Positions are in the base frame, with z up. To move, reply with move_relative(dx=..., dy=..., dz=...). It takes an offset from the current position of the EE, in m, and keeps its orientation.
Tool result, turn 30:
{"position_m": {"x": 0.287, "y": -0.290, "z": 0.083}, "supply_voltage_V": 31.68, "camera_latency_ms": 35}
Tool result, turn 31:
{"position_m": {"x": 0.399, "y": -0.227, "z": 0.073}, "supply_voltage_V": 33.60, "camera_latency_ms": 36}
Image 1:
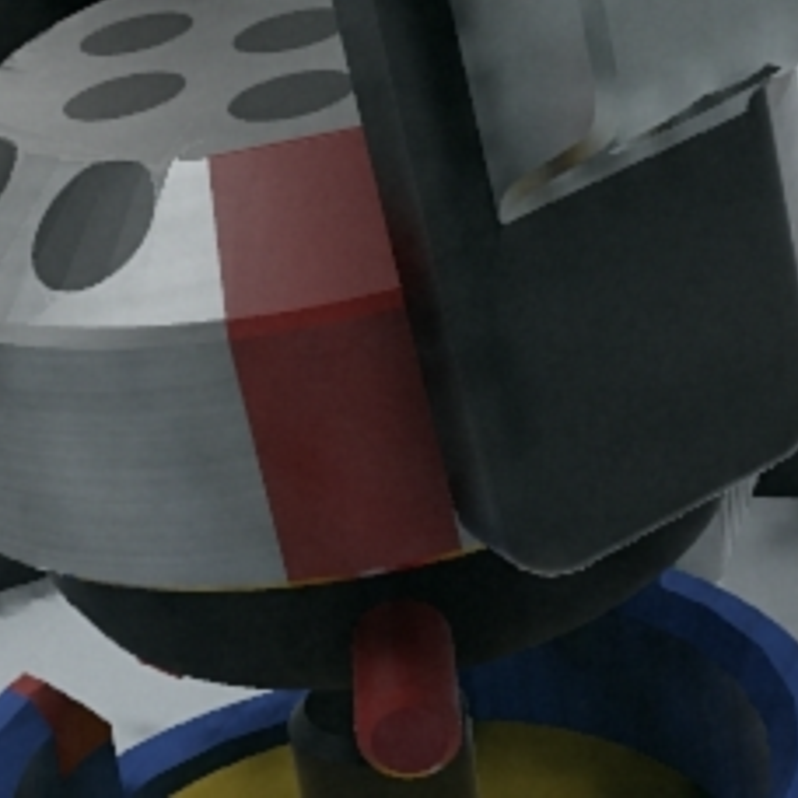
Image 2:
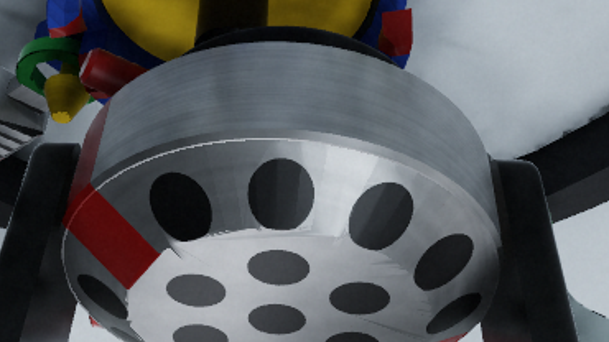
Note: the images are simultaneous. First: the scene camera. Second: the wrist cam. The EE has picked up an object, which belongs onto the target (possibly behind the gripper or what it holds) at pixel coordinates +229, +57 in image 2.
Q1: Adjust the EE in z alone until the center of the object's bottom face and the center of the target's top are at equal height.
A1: move_relative(dx=0.000, dy=0.000, dz=-0.008)

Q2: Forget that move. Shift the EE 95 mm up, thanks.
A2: move_relative(dx=0.000, dy=0.000, dz=0.095)

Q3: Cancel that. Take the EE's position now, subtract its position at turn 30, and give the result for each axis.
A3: {"x": 0.112, "y": 0.063, "z": -0.010}
